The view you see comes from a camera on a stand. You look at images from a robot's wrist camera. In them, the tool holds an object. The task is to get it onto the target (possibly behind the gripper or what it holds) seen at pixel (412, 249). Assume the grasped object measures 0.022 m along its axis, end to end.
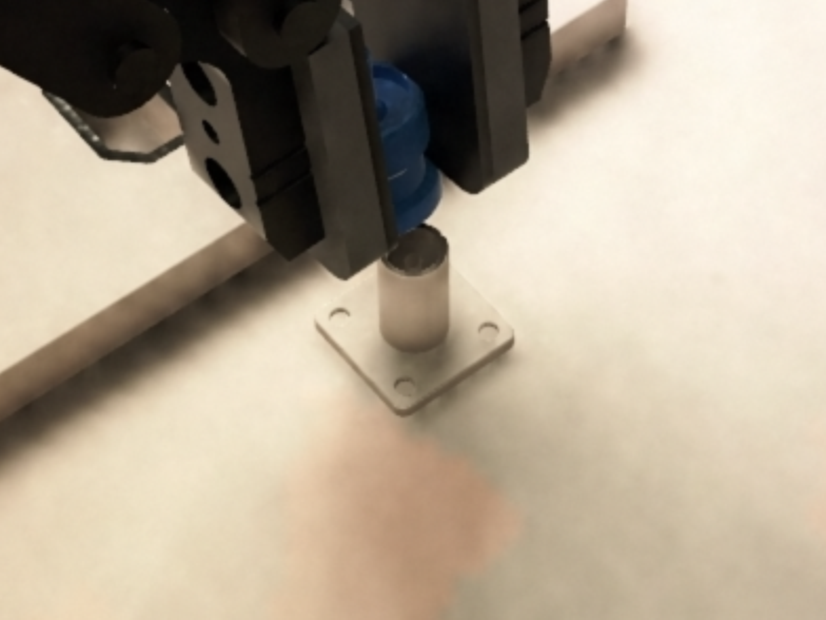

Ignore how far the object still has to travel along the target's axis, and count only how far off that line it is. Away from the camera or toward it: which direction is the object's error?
Away from the camera.
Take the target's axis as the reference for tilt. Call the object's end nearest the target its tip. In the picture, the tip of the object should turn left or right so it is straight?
left
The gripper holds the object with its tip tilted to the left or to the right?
The tip is tilted to the right.
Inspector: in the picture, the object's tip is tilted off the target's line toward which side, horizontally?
Right
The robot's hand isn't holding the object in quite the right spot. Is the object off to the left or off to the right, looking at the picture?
It's off to the left.
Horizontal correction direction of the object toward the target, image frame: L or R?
R
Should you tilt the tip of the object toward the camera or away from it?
away
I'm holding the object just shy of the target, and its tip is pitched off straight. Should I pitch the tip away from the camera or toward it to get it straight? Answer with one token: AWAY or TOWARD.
AWAY
